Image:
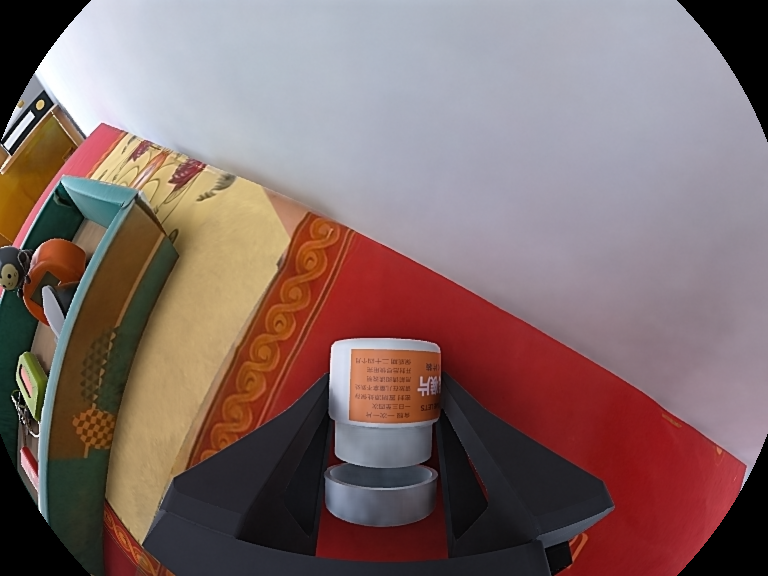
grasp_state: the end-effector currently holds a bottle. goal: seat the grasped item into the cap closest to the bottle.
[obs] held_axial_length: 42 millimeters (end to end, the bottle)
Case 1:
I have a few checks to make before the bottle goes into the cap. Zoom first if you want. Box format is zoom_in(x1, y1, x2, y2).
zoom_in(290, 310, 500, 520)
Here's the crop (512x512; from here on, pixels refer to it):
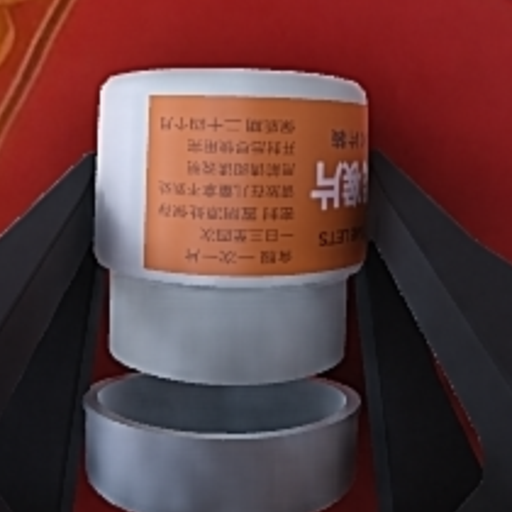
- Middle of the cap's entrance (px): [222, 397]
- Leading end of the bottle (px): [226, 349]
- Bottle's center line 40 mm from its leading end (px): [233, 96]
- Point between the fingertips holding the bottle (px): [230, 182]
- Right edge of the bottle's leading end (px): [342, 348]
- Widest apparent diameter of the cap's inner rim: 248 px
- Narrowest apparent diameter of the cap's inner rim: 63 px
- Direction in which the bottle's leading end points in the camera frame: [-0.03, 0.95, -0.30]
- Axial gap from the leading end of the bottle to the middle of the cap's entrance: 8 mm
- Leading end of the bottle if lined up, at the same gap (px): [222, 349]
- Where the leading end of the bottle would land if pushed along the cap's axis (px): [226, 396]

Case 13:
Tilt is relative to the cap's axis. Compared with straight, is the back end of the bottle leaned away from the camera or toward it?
Toward the camera

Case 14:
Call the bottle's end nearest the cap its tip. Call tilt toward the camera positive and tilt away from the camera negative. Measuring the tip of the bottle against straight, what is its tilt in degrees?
-4°
